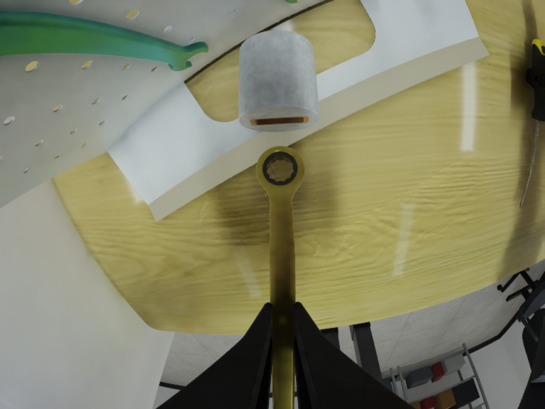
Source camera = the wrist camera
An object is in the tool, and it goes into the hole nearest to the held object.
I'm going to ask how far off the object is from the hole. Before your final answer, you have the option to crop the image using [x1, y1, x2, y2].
[140, 80, 370, 310]
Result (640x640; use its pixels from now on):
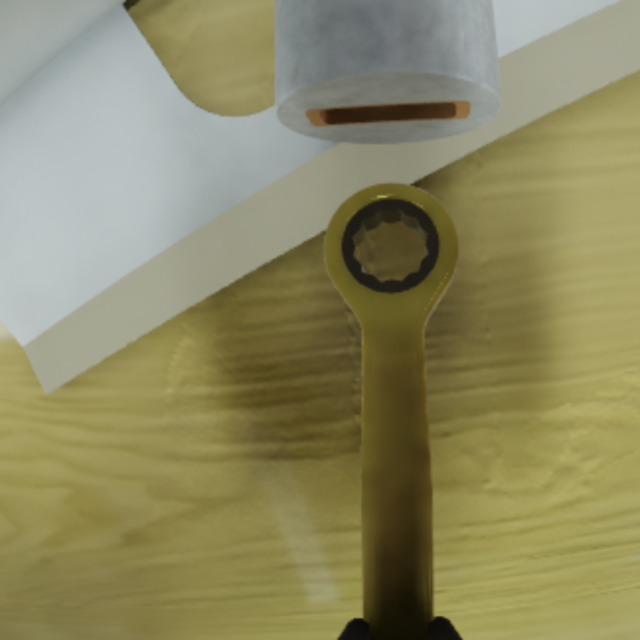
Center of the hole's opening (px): (388, 113)
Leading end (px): (389, 187)
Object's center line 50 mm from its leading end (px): (396, 494)
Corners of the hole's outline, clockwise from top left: (317, 110), (457, 102), (455, 117), (325, 124)
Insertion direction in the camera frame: [-0.03, -1.00, -0.02]
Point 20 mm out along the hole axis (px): (393, 229)
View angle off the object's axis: 69.7°
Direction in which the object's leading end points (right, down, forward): [-0.02, -0.99, 0.12]
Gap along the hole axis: 12.5 mm
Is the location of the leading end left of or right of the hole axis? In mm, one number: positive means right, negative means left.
-0.3
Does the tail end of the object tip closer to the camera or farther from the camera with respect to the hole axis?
Closer
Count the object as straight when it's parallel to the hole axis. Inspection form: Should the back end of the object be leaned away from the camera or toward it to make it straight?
The back end should be leaned 7.8° away from the camera.
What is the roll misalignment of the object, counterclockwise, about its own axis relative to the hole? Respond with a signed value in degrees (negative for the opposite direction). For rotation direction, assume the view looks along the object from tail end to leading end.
-0.9
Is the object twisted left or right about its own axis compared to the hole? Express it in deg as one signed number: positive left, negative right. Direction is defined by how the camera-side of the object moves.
-0.9
